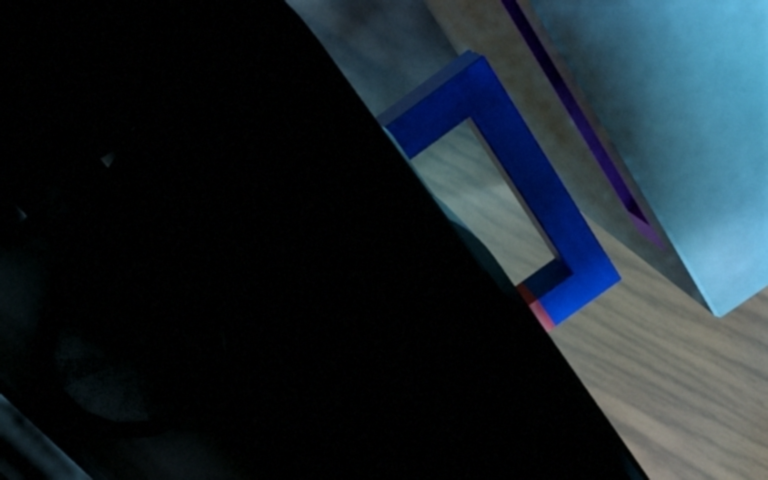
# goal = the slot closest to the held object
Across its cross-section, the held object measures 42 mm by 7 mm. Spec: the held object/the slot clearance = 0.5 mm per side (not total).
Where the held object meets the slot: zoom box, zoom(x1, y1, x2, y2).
zoom(368, 0, 768, 400)
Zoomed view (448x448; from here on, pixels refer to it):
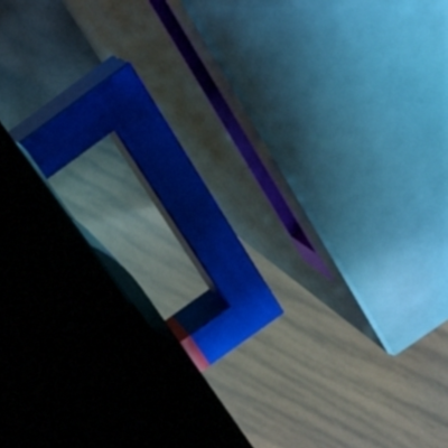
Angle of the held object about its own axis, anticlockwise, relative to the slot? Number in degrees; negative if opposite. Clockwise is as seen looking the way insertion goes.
-2
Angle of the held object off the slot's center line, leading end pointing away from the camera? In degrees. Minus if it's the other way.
1
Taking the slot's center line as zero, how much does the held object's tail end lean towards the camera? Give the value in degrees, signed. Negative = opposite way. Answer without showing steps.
1
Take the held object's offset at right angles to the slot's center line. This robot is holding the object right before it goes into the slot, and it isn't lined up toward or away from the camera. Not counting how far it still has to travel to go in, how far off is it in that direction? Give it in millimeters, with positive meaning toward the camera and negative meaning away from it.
+3.3 mm
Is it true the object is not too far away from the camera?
Yes
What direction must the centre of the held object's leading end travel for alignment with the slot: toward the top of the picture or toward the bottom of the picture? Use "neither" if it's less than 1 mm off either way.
Up
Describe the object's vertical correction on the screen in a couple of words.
Move it up
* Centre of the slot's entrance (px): (231, 125)
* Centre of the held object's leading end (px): (202, 188)
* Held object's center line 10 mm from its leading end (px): (140, 233)
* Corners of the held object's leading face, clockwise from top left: (112, 54), (129, 61), (284, 313), (262, 294)
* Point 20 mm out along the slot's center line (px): (110, 212)
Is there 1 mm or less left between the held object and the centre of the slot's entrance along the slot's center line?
No
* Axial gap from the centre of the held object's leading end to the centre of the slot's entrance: 8.6 mm
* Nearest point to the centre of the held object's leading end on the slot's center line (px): (179, 162)
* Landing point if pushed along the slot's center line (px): (256, 150)
